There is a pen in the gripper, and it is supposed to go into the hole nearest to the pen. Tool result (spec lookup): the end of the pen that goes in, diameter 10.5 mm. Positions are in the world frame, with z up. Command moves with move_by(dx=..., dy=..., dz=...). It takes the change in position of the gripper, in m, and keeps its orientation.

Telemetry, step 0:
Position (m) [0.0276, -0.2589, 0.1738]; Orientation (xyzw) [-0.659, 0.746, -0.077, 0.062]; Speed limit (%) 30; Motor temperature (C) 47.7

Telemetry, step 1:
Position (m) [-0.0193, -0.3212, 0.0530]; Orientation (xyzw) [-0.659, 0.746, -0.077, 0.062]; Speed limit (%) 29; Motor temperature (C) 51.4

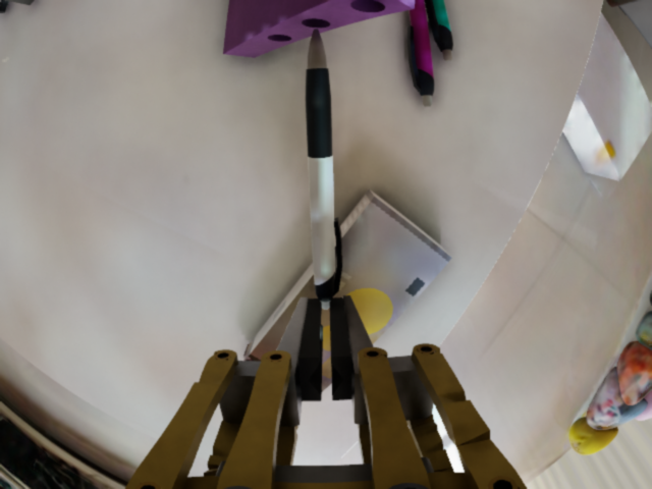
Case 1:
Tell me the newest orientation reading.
[-0.659, 0.746, -0.077, 0.062]
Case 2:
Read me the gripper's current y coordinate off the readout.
-0.3212 m
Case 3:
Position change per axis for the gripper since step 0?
[-0.0469, -0.0623, -0.1208]
